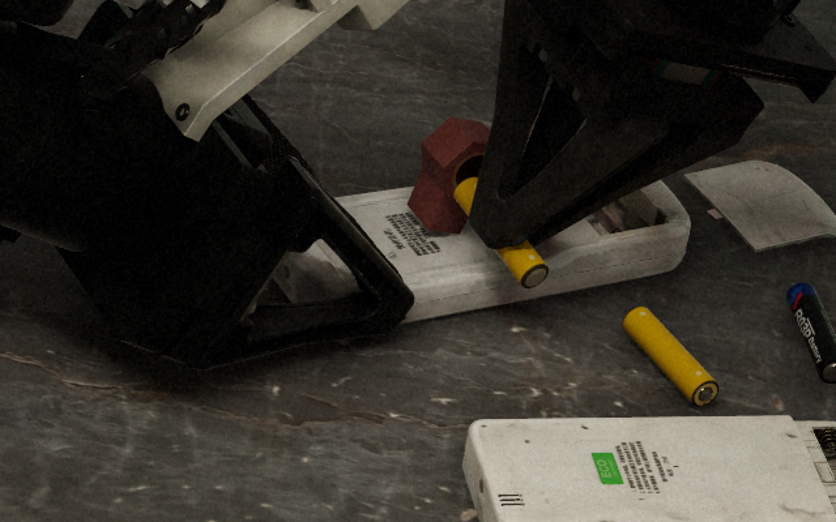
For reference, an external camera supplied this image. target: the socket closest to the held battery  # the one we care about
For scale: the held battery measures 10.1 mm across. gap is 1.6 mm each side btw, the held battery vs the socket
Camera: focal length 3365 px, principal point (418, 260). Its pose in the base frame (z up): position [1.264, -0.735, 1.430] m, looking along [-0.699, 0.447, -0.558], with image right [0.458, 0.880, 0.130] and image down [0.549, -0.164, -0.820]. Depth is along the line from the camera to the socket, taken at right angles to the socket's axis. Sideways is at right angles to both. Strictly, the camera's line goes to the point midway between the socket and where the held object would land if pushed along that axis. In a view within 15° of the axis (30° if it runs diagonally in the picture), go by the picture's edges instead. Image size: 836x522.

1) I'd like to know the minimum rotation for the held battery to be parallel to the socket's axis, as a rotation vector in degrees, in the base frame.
[0, -10, -5]
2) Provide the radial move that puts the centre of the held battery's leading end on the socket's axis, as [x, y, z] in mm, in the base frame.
[0.0, 4.7, 2.1]
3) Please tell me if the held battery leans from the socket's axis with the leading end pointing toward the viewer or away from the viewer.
toward
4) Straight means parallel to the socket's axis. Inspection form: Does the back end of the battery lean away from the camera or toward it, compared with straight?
The back end leans 11° away from the camera.
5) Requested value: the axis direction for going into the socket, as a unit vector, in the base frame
[-1.00, 0.00, 0.00]
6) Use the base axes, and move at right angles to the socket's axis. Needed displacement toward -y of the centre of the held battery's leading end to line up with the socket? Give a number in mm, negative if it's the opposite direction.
-5
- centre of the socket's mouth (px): (474, 173)
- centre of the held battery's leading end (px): (465, 186)
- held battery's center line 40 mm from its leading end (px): (530, 271)
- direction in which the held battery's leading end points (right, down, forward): [-0.50, -0.67, 0.55]
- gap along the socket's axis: 3 mm
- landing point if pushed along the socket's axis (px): (460, 180)
